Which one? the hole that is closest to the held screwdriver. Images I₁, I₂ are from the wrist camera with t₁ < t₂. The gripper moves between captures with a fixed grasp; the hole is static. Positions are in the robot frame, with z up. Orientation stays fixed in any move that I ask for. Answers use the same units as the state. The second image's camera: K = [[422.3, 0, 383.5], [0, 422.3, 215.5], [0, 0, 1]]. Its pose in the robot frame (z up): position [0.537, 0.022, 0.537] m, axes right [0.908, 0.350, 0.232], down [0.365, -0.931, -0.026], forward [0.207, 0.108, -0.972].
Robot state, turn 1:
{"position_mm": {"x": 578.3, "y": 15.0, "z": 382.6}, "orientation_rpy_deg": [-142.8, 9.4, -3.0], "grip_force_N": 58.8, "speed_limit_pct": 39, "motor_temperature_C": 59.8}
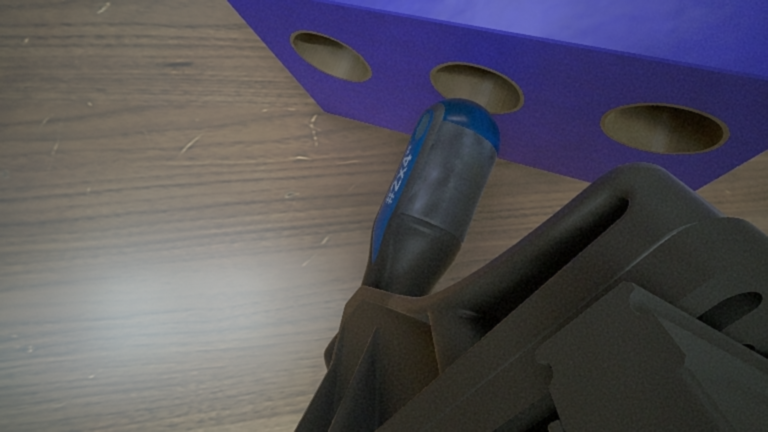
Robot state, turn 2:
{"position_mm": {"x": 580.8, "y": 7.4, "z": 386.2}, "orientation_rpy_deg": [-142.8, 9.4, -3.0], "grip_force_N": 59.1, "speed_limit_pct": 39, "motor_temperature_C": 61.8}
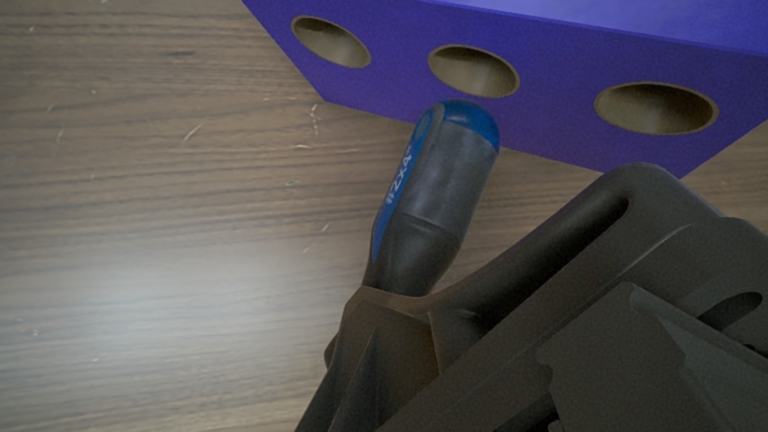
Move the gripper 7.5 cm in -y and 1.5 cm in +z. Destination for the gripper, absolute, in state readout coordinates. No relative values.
{"x": 580.8, "y": -67.6, "z": 401.2}
